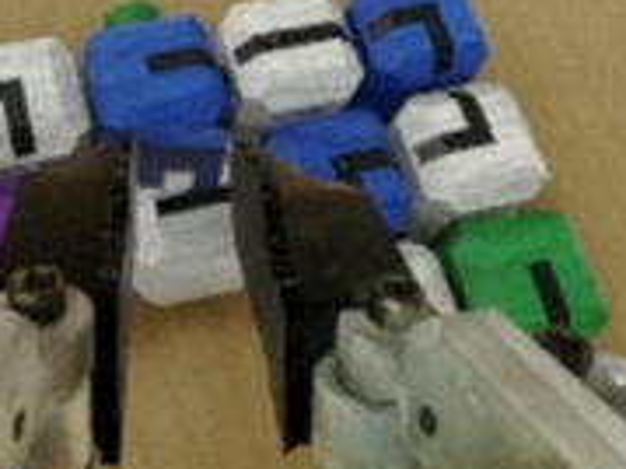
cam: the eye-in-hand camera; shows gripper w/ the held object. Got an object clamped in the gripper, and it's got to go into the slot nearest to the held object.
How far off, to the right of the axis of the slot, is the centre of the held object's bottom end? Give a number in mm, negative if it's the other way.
-4.5
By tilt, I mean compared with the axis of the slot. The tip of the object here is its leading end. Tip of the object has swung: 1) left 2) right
2
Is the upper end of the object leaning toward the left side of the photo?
Yes
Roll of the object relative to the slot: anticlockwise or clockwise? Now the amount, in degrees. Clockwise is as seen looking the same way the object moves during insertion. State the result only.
clockwise, 13.9 deg
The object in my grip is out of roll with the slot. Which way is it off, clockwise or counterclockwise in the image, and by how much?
Clockwise, by 13.9°.
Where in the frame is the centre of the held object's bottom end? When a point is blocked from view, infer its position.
(177, 186)
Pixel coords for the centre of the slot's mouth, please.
(197, 198)
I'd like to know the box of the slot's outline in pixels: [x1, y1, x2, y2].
[156, 182, 238, 213]
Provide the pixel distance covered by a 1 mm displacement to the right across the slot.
4.9
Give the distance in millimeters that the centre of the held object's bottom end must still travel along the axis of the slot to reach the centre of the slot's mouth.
5.1 mm
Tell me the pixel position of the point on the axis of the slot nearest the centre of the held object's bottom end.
(200, 188)
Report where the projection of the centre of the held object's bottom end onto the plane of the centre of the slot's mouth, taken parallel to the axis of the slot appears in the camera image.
(175, 196)
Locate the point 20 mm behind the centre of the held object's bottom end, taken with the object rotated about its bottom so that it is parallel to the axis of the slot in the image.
(188, 139)
